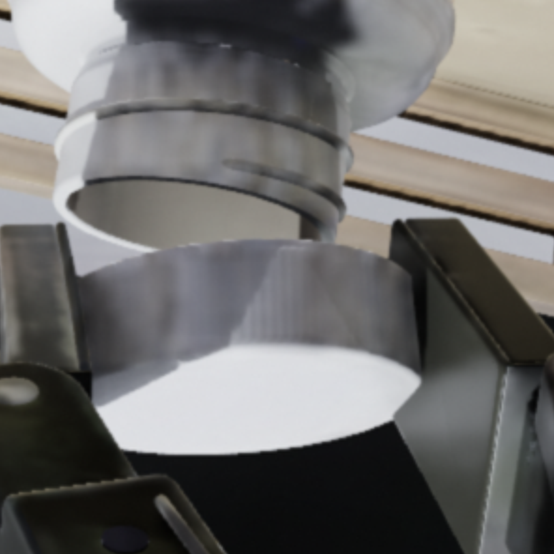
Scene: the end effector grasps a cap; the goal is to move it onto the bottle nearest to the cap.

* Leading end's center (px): [227, 308]
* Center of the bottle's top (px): [191, 223]
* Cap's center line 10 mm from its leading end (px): [234, 395]
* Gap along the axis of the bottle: 14.1 mm
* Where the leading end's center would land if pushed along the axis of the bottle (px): [245, 186]

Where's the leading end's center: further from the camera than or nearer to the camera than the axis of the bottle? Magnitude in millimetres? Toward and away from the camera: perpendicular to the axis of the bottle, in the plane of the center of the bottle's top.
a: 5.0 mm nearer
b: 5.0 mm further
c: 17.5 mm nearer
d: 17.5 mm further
c

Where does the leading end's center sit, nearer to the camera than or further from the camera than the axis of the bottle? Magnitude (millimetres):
17.5 mm nearer

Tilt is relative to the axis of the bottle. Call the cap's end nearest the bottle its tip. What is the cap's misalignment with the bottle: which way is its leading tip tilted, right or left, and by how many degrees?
Left, 12 degrees

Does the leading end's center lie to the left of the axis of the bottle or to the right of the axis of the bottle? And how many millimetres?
5.5 mm right

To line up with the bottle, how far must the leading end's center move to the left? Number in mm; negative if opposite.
5.5

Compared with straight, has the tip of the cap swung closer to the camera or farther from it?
farther

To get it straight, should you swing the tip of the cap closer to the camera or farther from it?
closer
